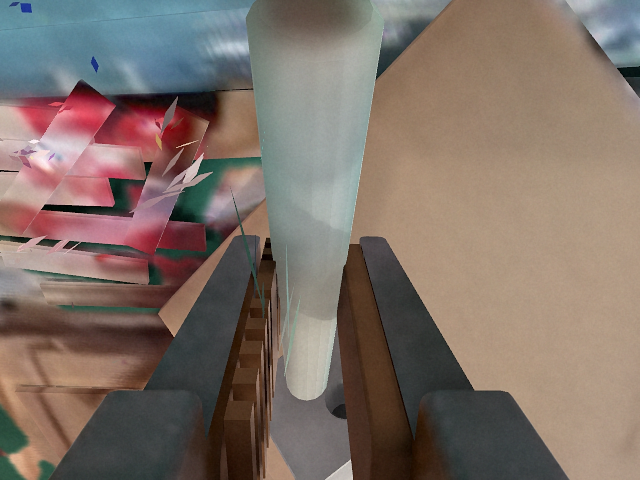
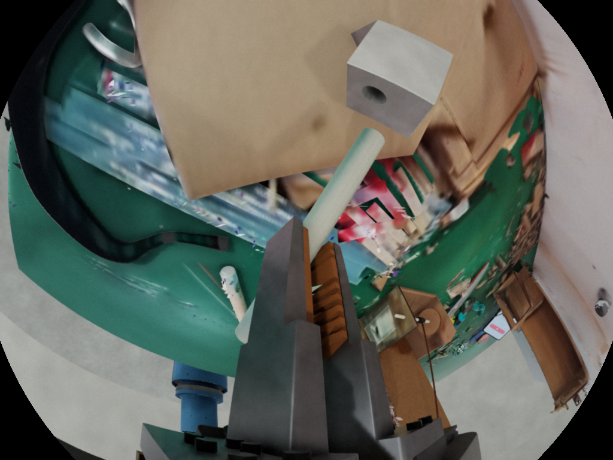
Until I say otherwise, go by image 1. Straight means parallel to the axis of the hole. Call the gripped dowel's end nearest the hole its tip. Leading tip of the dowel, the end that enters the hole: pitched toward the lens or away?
Away
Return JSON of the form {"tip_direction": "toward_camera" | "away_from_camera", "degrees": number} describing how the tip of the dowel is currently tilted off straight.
{"tip_direction": "away_from_camera", "degrees": 6}
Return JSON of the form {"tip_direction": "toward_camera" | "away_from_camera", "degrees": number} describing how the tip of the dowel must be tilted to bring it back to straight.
{"tip_direction": "toward_camera", "degrees": 6}
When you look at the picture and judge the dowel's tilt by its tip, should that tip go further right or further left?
The tip should go further right.
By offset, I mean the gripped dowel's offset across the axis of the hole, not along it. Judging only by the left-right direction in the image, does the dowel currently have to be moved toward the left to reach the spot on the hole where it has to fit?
No
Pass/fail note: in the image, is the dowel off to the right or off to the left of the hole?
Off to the left
